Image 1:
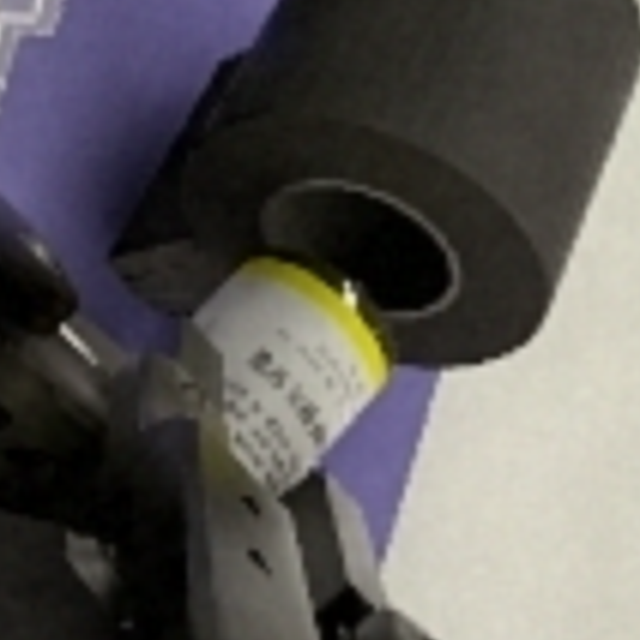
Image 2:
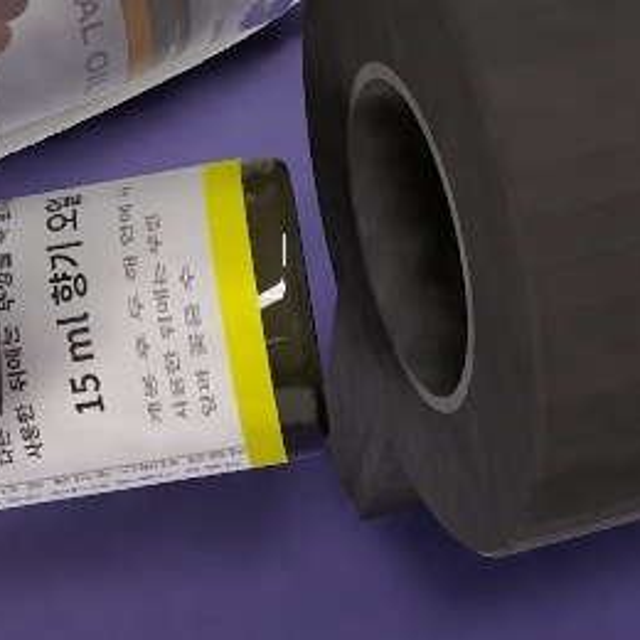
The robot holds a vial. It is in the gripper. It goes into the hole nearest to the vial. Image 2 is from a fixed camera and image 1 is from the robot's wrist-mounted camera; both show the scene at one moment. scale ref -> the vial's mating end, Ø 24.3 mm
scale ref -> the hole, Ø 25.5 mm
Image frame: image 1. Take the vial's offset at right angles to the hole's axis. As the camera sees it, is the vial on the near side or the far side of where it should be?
the far side
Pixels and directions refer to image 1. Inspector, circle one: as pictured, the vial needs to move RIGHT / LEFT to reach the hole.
Right
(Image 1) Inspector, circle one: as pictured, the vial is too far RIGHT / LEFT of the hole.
Left
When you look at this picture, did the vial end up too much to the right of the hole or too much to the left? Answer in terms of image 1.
left
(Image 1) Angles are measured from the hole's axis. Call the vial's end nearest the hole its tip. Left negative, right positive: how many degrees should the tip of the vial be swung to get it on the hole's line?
-15°
